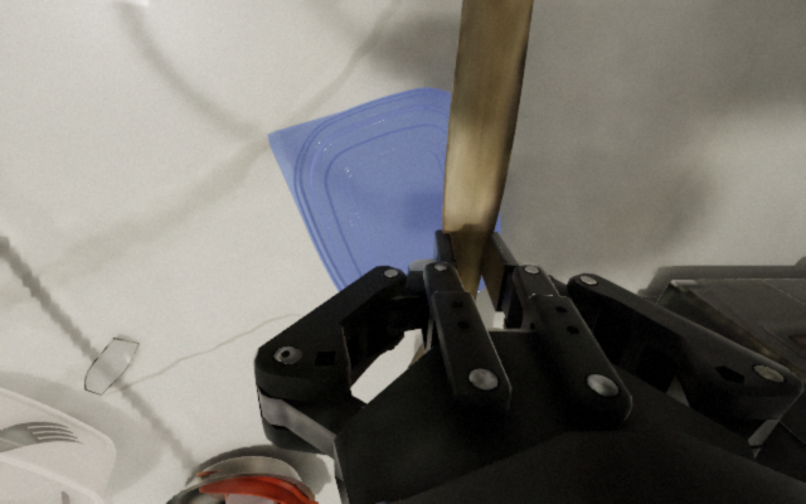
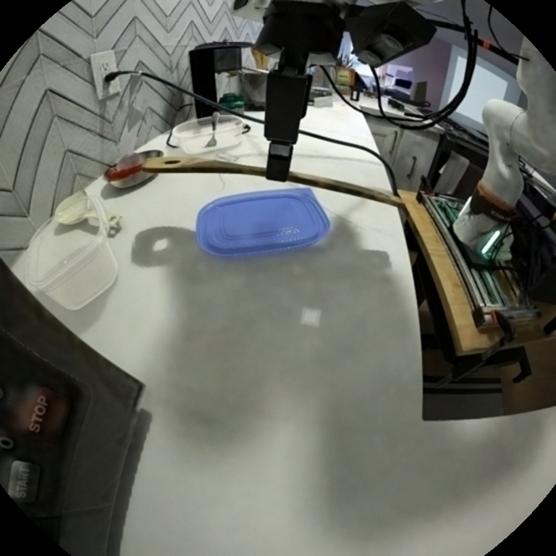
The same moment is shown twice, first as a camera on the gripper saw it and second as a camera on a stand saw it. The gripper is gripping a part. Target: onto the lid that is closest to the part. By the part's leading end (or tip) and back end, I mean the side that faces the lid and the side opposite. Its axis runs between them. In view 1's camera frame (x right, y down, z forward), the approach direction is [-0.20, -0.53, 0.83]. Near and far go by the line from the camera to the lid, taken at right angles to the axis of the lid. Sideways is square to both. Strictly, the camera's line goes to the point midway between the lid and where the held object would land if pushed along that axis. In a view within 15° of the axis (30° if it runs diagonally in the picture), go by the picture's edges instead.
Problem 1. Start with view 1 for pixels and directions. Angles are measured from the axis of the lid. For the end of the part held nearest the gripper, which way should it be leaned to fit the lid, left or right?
right

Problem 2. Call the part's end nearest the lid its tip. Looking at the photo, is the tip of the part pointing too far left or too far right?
It's pointing too far right.

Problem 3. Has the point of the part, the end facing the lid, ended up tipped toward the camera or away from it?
Away from it

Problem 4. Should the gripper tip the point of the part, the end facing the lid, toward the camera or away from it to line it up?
Toward the camera

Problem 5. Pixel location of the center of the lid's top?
[409, 227]

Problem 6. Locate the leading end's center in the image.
[465, 275]

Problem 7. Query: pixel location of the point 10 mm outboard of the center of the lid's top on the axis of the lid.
[413, 235]

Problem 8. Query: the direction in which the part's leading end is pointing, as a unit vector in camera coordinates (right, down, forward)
[0.02, -0.43, 0.90]

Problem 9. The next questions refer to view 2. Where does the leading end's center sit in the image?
[262, 176]

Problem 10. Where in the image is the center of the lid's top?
[261, 216]

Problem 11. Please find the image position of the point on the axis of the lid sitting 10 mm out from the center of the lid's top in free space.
[261, 209]

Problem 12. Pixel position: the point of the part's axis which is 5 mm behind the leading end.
[263, 171]

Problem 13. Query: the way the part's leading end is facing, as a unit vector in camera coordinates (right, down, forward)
[-0.14, 0.77, 0.62]

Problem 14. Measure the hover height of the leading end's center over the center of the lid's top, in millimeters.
63 mm

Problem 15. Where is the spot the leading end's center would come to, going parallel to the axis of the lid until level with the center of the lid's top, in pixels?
[264, 224]

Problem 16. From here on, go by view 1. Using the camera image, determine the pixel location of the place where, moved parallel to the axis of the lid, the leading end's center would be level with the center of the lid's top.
[432, 219]
